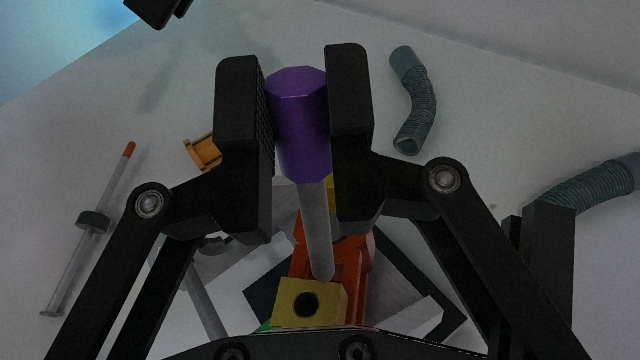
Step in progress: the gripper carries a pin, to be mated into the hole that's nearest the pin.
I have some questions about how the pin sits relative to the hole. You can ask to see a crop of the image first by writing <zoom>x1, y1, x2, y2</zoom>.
<zoom>260, 190, 390, 320</zoom>
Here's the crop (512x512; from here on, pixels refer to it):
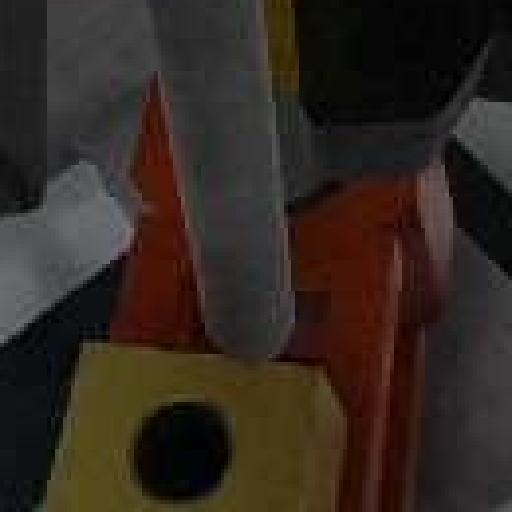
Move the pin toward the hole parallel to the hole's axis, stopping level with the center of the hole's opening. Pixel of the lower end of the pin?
(267, 367)
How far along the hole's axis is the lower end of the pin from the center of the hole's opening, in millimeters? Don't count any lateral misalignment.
6.6 mm
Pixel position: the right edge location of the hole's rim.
(228, 447)
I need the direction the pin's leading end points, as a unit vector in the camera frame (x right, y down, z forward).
[0.09, 0.72, 0.68]
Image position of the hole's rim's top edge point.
(182, 401)
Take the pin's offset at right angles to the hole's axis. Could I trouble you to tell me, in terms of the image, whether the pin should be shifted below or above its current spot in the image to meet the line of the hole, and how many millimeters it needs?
Below, 7.1 mm
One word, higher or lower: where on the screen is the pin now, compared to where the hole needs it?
higher
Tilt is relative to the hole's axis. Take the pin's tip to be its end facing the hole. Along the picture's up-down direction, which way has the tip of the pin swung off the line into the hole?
Downward
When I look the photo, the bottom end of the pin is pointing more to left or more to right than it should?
left
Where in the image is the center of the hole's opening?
(181, 450)
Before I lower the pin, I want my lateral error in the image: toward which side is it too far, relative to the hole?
The right.
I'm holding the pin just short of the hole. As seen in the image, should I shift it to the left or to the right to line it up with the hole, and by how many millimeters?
To the left, 8.2 mm
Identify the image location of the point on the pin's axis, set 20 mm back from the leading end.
(233, 208)
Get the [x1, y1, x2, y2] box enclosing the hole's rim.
[134, 402, 228, 500]
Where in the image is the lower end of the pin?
(253, 342)
